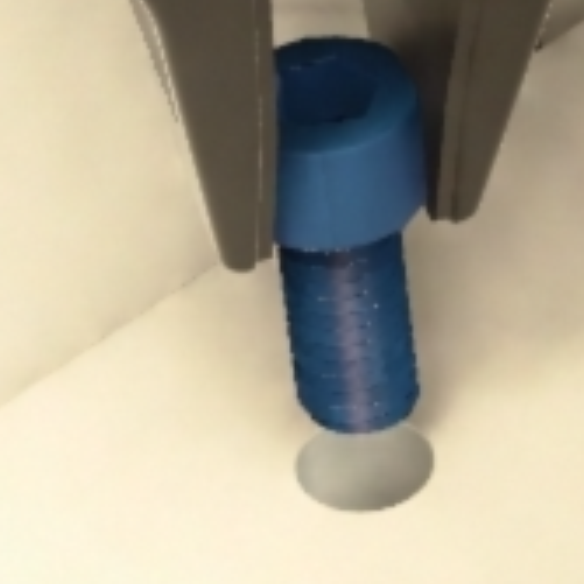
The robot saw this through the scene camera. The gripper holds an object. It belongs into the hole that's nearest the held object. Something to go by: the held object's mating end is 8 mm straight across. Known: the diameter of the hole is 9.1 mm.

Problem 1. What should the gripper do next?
Tilt the object's upper end 4° closer to the camera, pivoting on its bottom. Then guide it straight in.
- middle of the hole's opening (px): [364, 462]
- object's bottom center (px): [358, 396]
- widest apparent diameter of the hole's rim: 138 px
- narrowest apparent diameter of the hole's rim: 94 px
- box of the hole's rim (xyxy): [295, 415, 433, 510]
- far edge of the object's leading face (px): [354, 357]
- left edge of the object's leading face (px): [296, 403]
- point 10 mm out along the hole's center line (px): [354, 353]

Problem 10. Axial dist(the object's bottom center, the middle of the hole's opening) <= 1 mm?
no
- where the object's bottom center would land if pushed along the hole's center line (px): [364, 465]
